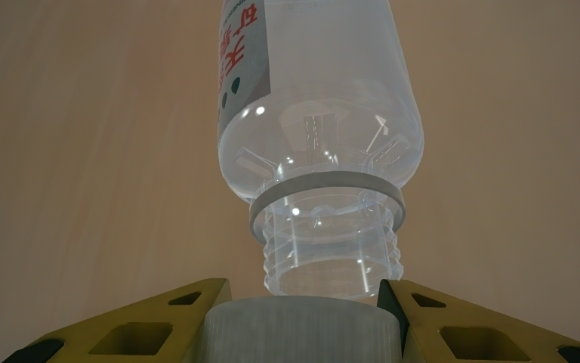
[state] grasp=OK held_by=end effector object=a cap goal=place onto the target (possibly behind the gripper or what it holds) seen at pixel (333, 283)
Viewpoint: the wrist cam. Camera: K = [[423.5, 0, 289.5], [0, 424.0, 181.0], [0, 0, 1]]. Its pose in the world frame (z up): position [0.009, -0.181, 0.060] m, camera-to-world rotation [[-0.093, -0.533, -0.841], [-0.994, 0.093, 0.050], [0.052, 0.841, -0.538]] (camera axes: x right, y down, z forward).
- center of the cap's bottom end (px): [301, 323]
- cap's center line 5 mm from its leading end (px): [300, 352]
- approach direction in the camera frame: [-0.05, -0.84, 0.54]
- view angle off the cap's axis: 77 deg
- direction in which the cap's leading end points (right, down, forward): [0.04, -0.85, 0.52]
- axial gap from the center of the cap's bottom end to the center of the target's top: 9.0 mm
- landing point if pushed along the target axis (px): [298, 276]
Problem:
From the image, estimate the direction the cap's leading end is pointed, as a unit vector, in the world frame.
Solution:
[0.01, -0.09, -1.00]
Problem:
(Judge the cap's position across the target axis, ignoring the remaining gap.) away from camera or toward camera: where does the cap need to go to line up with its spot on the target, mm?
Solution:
away from camera, 6.0 mm
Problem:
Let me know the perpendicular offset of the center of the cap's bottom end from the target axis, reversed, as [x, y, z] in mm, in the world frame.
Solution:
[-6.1, -6.8, 0.0]
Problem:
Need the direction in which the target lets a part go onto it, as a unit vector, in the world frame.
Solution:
[0.00, 0.00, -1.00]
